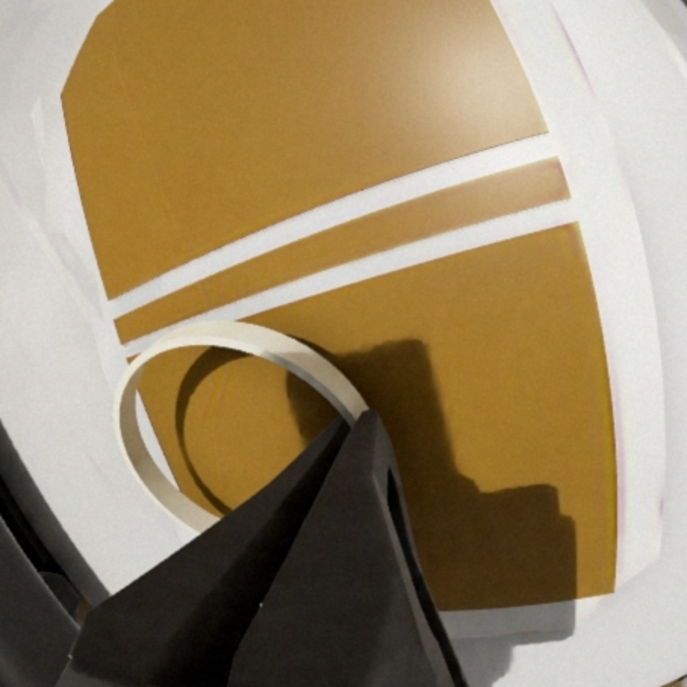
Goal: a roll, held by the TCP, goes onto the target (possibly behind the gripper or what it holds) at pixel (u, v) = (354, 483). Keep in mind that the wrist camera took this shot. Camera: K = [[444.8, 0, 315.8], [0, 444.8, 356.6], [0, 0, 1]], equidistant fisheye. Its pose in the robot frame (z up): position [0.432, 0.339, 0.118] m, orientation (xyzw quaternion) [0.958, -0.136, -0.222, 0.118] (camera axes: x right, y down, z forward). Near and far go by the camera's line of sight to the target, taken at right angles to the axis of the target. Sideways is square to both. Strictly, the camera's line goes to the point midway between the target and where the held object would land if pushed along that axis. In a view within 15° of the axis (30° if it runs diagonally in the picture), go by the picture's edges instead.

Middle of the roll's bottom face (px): (245, 448)
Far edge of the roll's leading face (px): (200, 511)
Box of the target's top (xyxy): [122, 218, 616, 600]
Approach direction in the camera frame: [0.39, -0.29, 0.87]
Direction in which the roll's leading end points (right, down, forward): [0.24, -0.45, 0.86]
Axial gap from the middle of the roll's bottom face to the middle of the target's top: 13.5 mm
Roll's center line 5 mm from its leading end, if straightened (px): (236, 456)
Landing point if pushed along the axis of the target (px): (267, 429)

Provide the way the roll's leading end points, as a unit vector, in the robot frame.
[-0.09, 0.20, -0.97]

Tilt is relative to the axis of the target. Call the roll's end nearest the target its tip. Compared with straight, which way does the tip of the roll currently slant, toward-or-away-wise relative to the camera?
Toward the camera

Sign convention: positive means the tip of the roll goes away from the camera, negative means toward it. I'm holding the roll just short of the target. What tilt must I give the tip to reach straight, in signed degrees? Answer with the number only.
2.5

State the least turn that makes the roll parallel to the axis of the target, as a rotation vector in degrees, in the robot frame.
[-12, -5, 0]

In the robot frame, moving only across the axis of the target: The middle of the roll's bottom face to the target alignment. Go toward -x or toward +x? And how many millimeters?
+x, 23.6 mm

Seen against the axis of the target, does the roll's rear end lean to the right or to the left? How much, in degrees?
Right, 12.6°

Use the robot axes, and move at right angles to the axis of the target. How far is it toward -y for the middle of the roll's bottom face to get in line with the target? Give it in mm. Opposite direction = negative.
22.3

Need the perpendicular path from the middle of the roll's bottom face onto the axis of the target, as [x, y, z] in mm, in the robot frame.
[23.6, -22.3, 0.0]
